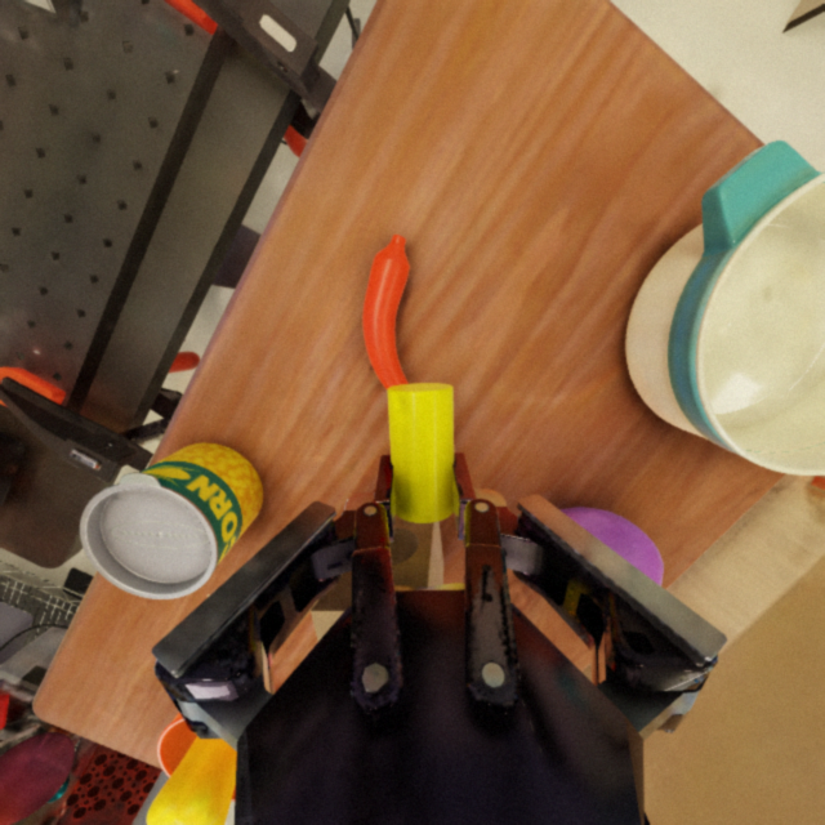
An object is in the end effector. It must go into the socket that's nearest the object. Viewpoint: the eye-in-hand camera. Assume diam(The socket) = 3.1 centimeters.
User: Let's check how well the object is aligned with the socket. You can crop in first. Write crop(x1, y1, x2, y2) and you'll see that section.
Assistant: crop(280, 330, 540, 590)
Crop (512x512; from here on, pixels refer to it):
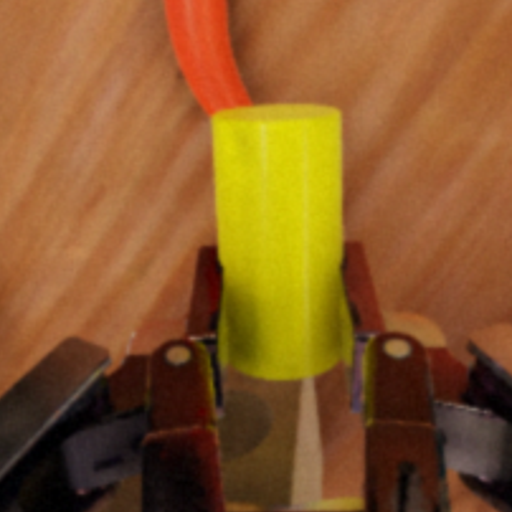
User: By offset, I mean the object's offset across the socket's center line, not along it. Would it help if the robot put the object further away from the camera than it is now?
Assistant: Yes
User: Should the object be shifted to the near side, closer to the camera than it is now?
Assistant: No
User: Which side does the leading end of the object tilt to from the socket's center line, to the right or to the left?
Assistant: Left
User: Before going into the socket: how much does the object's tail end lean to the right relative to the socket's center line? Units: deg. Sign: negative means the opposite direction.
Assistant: 5.0
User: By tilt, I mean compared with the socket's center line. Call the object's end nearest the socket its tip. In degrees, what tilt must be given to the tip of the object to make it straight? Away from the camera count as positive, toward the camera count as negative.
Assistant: +3.1°
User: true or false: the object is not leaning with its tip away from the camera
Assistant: true
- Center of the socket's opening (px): [214, 423]
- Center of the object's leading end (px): [284, 350]
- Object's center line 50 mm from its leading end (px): [277, 152]
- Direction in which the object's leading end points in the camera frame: [0.04, 0.98, 0.20]
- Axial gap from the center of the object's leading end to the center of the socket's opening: 21.9 mm
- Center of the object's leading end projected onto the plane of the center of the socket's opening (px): [293, 425]
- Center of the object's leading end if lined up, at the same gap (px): [202, 350]
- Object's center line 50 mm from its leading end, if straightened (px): [259, 156]
